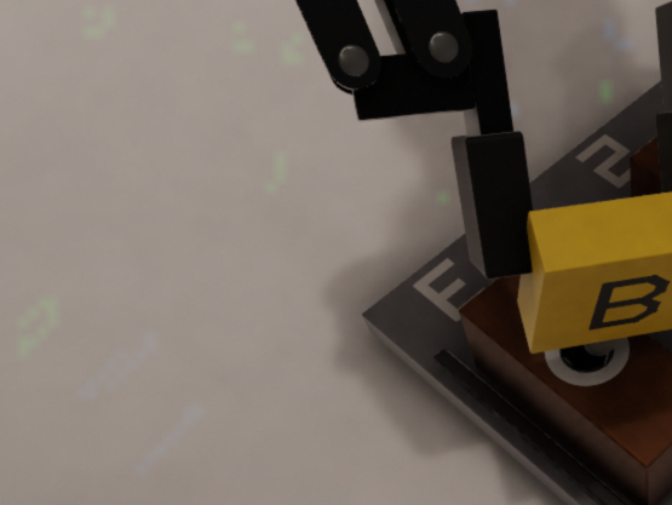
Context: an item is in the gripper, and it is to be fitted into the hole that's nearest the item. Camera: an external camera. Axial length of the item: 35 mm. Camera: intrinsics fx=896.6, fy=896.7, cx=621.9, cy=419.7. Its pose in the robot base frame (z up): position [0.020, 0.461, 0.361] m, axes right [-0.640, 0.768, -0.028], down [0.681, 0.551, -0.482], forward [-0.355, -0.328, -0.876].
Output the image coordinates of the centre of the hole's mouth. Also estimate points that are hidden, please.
(586, 349)
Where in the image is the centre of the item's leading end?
(597, 344)
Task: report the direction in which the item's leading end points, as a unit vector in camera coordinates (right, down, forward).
[-0.17, 0.34, 0.92]
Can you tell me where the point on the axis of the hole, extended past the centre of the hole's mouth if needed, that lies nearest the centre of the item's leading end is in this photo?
(586, 342)
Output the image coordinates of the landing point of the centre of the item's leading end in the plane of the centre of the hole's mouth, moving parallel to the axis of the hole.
(598, 351)
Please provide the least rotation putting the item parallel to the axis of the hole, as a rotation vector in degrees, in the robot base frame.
[14, 1, 0]
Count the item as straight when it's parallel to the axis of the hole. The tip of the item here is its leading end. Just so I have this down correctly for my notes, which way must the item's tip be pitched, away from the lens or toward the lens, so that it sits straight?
Toward
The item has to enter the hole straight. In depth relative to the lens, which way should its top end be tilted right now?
Away from the lens
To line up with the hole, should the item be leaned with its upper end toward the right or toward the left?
Its upper end should be leaned toward the left.
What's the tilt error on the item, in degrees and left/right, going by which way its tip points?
10.3° left
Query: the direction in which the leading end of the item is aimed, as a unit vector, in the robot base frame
[0.01, -0.24, -0.97]
